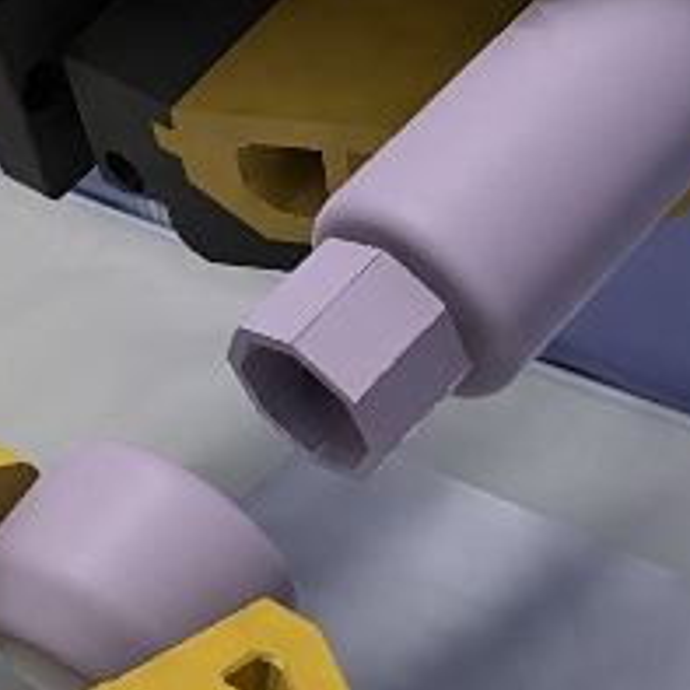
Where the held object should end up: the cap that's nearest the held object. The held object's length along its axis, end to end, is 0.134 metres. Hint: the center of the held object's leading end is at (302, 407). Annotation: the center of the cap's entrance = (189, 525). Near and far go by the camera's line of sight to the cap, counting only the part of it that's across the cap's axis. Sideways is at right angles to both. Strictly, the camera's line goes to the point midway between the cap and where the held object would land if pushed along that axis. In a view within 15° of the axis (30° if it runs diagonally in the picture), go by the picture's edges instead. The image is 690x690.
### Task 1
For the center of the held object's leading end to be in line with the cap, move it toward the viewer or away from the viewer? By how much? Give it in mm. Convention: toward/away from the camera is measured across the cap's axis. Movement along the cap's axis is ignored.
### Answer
Toward, 2.1 mm

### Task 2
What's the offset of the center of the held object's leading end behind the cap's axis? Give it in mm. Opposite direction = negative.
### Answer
2.1

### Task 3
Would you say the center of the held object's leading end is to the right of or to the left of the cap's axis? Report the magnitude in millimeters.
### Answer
Right, 1.4 mm

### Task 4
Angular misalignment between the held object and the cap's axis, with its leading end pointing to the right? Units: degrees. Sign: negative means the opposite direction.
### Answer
-6

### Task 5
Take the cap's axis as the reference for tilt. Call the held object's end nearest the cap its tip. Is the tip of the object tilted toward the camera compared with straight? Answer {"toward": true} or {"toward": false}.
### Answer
{"toward": false}

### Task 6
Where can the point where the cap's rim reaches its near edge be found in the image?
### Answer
(215, 490)

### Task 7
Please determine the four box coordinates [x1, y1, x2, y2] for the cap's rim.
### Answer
[90, 442, 290, 603]

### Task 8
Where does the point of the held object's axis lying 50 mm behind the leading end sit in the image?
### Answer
(654, 45)

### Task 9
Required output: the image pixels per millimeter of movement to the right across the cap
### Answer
13.3

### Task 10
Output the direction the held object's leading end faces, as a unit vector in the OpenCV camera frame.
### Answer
[-0.64, 0.70, -0.32]

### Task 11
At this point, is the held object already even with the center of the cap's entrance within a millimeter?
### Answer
No

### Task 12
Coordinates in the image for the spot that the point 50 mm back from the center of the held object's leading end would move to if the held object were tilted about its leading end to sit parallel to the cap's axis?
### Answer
(596, 24)

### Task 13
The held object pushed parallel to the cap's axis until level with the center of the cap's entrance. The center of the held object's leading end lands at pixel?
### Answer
(198, 543)

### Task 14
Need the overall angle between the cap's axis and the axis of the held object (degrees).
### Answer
7 deg
